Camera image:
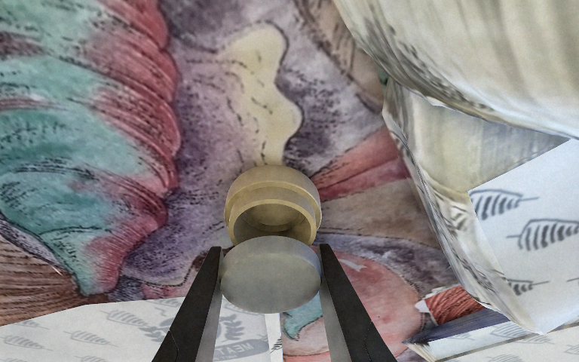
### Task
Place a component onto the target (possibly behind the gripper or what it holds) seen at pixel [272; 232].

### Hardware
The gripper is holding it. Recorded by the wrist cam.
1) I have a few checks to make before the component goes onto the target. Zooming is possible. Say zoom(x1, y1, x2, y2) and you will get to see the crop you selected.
zoom(210, 150, 390, 330)
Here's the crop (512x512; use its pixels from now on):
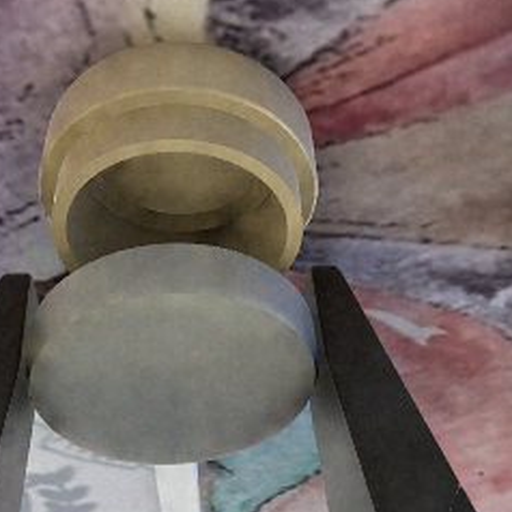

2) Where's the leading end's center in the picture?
x=172, y=337

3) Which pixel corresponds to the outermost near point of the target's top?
x=180, y=138

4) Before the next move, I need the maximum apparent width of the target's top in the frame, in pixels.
254 px

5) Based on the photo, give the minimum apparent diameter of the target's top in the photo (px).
174 px

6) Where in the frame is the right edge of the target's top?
x=303, y=238

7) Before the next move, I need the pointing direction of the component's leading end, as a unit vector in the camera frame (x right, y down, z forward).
[-0.06, -0.61, 0.79]

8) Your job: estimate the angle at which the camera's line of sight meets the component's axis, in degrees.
53°

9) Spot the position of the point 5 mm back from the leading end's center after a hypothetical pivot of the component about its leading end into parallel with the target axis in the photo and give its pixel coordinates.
x=171, y=367

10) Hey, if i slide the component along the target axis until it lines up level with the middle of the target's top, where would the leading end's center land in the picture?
x=173, y=312

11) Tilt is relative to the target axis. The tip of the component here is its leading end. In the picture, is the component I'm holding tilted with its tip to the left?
Yes

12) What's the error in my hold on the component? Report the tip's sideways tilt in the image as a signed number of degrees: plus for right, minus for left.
-3°

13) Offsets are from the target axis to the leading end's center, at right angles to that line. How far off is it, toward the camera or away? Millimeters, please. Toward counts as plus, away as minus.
-16.4 mm

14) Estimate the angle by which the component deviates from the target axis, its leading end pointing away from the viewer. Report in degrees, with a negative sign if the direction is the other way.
1
